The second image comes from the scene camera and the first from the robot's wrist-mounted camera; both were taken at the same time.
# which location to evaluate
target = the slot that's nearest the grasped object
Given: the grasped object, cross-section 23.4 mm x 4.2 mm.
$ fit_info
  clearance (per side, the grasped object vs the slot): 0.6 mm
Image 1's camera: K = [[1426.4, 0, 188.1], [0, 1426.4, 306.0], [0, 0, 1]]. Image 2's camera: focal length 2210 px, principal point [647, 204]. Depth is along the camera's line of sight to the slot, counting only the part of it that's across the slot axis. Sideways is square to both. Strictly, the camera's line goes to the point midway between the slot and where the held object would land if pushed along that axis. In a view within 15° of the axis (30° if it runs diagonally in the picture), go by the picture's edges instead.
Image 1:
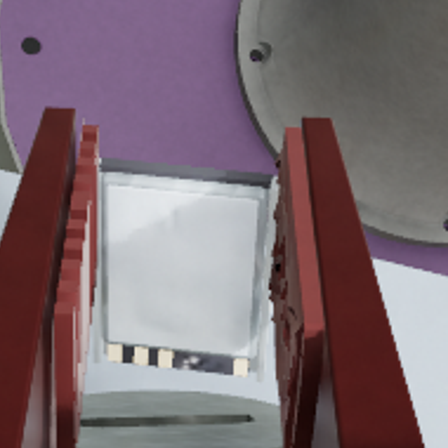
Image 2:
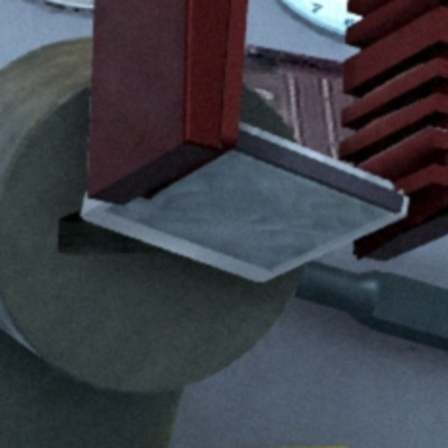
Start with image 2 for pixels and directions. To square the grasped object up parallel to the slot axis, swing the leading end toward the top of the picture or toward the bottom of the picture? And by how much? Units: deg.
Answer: up, 26°

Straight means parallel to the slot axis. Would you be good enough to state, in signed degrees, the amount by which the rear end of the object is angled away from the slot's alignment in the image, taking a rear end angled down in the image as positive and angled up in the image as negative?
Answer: -26°

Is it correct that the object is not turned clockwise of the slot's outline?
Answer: No

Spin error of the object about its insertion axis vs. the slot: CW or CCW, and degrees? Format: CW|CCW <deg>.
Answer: CW 21

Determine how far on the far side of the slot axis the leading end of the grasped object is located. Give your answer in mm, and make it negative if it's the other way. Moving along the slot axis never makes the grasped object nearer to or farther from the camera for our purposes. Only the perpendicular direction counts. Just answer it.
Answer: -1.5

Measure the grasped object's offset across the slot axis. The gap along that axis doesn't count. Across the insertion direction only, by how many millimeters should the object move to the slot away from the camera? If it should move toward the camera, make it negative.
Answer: +1.5 mm

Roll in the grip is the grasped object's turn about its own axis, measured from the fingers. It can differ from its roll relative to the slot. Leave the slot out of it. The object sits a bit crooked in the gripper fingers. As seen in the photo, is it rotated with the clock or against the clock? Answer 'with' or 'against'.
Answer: with

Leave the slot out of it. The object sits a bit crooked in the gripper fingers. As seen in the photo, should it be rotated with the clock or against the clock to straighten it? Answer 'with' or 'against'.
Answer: against
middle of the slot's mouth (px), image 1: [166, 420]
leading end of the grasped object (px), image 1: [179, 367]
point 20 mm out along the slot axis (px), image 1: [170, 276]
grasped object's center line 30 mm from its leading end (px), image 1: [185, 178]
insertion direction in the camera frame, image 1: [-0.03, 0.99, 0.16]
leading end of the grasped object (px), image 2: [175, 238]
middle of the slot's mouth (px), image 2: [161, 230]
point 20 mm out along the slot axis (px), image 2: [231, 267]
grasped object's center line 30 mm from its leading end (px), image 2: [311, 167]
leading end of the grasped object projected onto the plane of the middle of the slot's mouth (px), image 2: [149, 225]
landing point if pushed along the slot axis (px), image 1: [177, 421]

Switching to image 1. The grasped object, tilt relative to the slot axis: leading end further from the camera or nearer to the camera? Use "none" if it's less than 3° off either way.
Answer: further

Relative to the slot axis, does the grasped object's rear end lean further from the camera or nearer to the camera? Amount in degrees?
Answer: nearer, 27°
